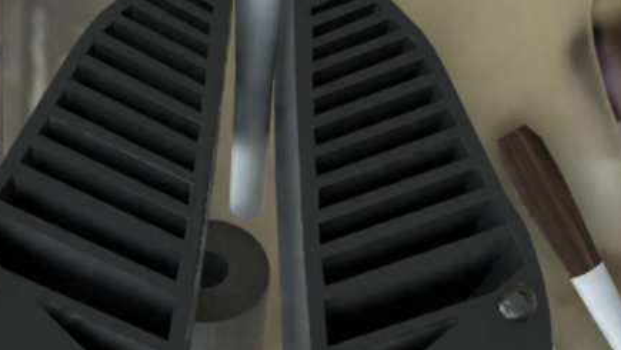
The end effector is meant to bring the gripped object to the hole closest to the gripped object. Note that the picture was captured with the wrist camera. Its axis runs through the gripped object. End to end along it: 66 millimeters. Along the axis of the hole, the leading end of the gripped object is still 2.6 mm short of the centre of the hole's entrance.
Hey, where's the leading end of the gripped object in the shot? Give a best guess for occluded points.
(246, 206)
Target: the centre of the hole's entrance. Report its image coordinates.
(205, 269)
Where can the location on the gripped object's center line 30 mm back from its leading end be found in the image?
(256, 28)
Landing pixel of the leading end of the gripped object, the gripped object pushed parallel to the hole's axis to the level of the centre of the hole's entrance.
(246, 219)
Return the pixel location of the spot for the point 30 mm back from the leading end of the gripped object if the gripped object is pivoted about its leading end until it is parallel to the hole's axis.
(257, 38)
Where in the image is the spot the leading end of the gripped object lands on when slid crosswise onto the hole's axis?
(206, 256)
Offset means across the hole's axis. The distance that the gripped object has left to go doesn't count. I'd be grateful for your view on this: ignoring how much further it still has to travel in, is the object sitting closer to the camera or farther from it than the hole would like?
farther
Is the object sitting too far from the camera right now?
Yes
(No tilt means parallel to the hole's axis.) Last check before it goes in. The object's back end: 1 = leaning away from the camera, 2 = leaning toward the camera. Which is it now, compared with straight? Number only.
1
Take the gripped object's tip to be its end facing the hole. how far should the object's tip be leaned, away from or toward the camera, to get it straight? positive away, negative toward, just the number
+3°
